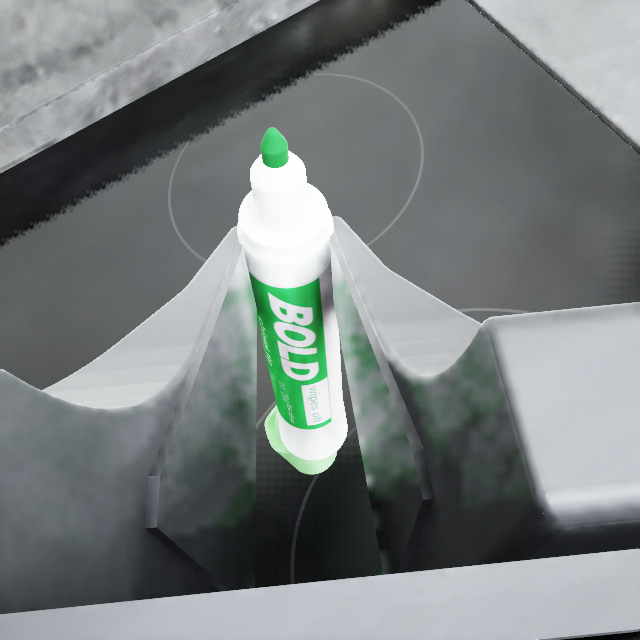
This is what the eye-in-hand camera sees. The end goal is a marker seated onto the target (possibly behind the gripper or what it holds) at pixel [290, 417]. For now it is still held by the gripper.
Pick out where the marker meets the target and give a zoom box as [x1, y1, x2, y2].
[230, 350, 380, 500]
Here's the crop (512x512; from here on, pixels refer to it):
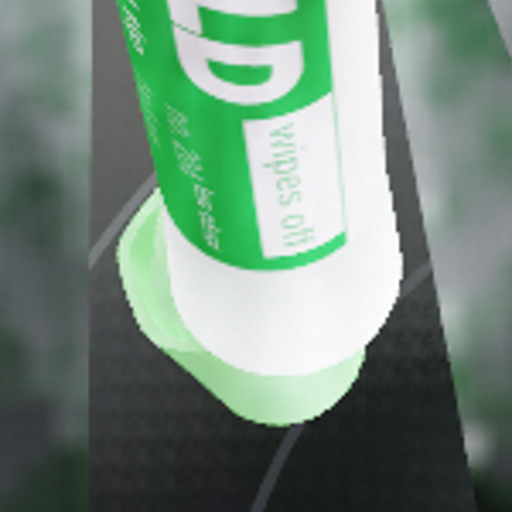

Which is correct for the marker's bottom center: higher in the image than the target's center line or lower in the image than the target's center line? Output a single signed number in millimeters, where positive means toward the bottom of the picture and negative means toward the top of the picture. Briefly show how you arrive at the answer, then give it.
Bottom at (285, 268), target at (207, 229)
Gap along the axis ≈ 3.4 mm
Pushed straight on, it lands at (295, 283)
Its miss has a component of 61.9 px toward the bottom of the picture
Scale that way ≈ 11.06 px/mm
Offset = 61.9 / 11.06 = 5.6 mm
=> 5.6

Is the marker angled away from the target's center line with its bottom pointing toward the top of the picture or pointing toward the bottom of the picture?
down

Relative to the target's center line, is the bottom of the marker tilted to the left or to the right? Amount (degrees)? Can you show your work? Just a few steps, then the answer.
Bottom at (285, 268)
30 mm back along its center line: (261, 98)
If it were straight, that would be at (188, 113)
The difference has a component of 71.6 px to the right
At about 13.41 px/mm, that's 71.6 / 13.41 = 5.3 mm
Its upper end leans asin(5.3 / 30) = 10° that way, so its bottom points to the left
=> left, 10°

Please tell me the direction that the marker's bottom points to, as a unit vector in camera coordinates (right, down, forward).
[0.05, 0.53, 0.85]

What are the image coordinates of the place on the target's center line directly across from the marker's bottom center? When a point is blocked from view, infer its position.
(196, 214)
